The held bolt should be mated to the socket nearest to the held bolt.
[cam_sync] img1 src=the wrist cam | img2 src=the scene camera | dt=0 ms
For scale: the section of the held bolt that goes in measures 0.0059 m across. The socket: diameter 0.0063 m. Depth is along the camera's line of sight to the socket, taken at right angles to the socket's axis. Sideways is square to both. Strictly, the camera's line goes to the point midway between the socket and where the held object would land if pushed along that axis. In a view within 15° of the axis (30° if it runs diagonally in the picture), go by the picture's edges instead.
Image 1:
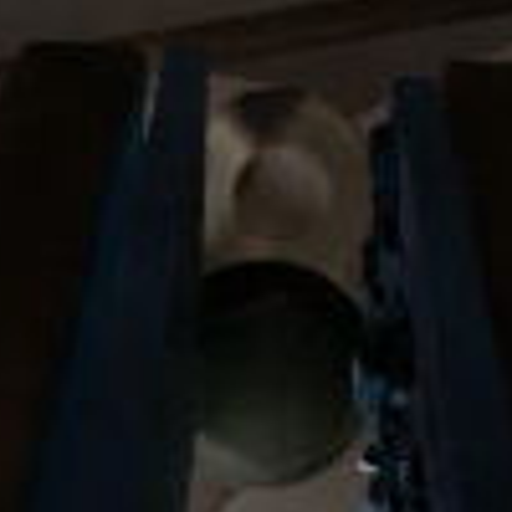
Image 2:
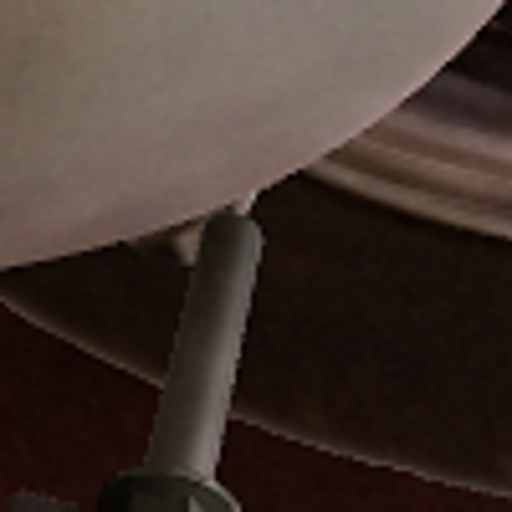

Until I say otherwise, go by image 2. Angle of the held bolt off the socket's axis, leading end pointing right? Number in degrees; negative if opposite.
-6

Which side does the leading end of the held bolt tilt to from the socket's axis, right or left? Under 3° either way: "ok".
left

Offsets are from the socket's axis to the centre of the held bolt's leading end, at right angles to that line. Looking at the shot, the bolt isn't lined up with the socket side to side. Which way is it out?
Right

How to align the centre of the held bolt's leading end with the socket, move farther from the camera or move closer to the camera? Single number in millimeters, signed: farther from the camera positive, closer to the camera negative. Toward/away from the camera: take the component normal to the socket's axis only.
6.2
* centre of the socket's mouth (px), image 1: (280, 191)
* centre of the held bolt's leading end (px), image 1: (207, 291)
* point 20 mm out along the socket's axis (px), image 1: (353, 219)
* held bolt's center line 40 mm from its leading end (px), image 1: (277, 392)
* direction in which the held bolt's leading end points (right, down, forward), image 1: [-0.15, -0.10, 0.98]
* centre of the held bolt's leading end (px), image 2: (233, 231)
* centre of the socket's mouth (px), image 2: (168, 210)
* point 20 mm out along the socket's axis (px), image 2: (107, 342)
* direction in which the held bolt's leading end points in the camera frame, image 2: [0.10, -0.58, 0.81]
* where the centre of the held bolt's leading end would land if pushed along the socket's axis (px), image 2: (247, 194)
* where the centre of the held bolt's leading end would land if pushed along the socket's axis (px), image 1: (191, 280)

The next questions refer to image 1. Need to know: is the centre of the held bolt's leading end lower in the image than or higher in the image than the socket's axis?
lower

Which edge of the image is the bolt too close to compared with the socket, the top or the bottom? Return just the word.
bottom
